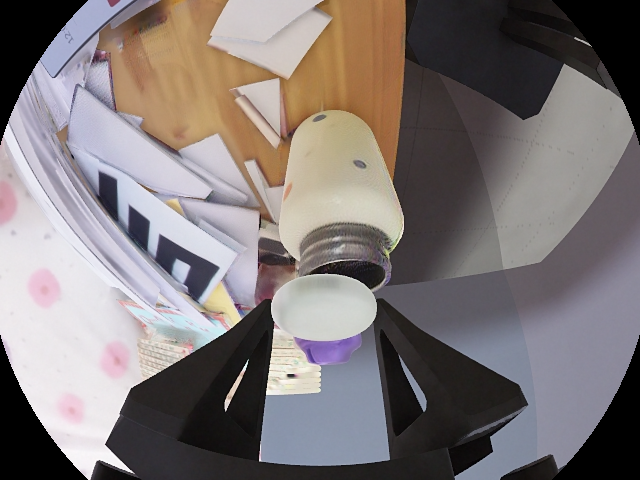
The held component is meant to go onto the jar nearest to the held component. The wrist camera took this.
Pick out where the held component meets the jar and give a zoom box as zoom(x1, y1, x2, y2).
zoom(190, 170, 440, 420)
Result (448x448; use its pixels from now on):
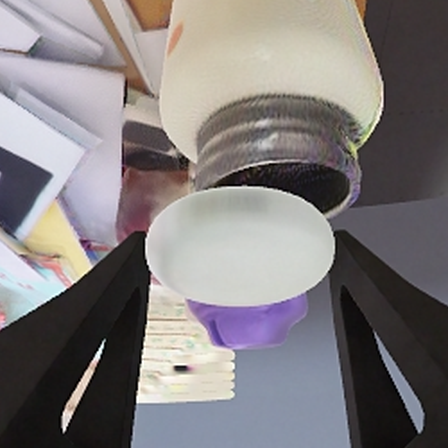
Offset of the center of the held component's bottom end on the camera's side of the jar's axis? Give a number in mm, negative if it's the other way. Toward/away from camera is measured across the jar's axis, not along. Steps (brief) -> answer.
Leading end at (239, 231), jar at (280, 200)
Gap along the axis ≈ 9.6 mm
Pushed straight on, it lands at (239, 200)
Its miss has a component of 1.7 px towards the camera
Scale that way ≈ 1.49 px/mm
Offset = 1.7 / 1.49 = 1.1 mm
So: 1.1
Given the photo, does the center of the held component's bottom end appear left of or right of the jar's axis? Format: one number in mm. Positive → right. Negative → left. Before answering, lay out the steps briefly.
Leading end at (239, 231), jar at (280, 200)
Gap along the axis ≈ 9.6 mm
Pushed straight on, it lands at (239, 200)
Its miss has a component of 40.9 px left
Scale that way ≈ 3.45 px/mm
Offset = 40.9 / 3.45 = 11.9 mm
So: -11.9
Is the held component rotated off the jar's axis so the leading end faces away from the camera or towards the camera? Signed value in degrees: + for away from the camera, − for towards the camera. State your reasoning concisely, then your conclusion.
If it were straight, the held component would be seen about 68° from end-on
It's seen about 59° from end-on
Its rear end leans 68 - 59 = 9° towards the camera, so its leading end points away from the camera
So: 9
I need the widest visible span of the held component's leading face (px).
164 px
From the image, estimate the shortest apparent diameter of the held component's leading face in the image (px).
86 px
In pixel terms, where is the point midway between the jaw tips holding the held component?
(240, 249)
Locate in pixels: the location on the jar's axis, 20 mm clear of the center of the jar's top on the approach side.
(284, 265)
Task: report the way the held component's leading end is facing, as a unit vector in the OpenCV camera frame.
[0.00, -0.70, 0.72]
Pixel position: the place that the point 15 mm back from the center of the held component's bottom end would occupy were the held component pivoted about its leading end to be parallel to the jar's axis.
(240, 283)
